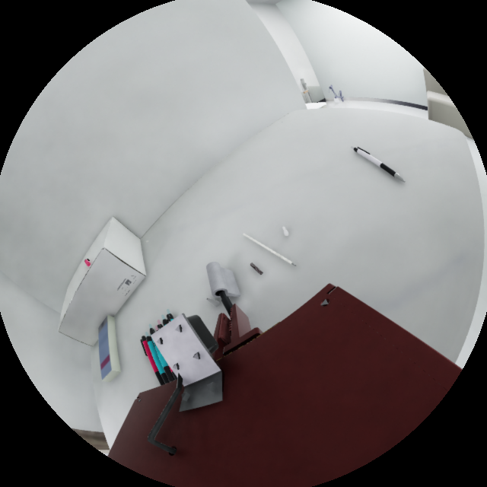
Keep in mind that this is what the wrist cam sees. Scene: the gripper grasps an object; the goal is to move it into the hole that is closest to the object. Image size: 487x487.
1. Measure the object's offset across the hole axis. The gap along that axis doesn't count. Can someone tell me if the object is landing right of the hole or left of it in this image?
It's landing right of it.
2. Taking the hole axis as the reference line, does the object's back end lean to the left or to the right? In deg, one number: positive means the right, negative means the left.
11
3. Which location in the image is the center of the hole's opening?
(220, 293)
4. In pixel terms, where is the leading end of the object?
(222, 293)
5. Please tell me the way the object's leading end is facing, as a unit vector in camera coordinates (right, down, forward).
[-0.47, -0.57, 0.67]
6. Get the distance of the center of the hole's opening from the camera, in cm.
20.7 cm
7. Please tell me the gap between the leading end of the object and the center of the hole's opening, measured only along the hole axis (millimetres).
1.3 mm
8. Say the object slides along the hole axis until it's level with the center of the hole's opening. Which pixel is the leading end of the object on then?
(221, 292)
